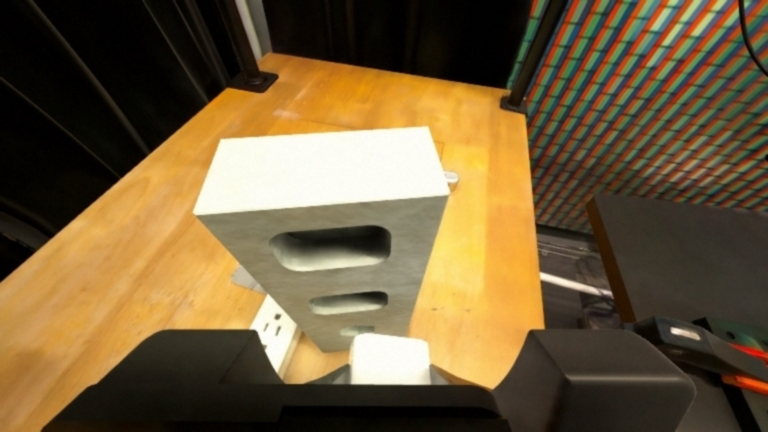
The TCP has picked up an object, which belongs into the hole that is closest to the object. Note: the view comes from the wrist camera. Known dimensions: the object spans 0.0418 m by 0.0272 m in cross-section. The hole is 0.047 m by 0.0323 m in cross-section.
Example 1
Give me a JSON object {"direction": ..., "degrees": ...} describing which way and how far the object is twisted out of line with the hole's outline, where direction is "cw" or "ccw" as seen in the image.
{"direction": "cw", "degrees": 16}
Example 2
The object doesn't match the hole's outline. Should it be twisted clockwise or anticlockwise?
anticlockwise
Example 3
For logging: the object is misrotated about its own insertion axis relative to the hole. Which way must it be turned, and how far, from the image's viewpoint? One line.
counterclockwise 16 degrees
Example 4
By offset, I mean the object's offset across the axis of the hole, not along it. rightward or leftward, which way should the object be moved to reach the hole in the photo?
leftward
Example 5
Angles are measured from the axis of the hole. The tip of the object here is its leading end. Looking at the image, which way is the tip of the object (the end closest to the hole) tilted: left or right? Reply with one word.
right
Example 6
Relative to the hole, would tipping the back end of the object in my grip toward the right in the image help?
Yes
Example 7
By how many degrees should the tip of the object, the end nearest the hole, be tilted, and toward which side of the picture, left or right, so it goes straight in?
7° to the left
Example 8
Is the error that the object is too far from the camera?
Yes
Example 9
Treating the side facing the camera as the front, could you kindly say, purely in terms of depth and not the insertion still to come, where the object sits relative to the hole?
Behind it
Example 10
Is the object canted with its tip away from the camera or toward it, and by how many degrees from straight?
Tip away from the camera, 10°
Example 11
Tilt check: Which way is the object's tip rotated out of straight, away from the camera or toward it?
The tip is rotated 10° away from the camera.
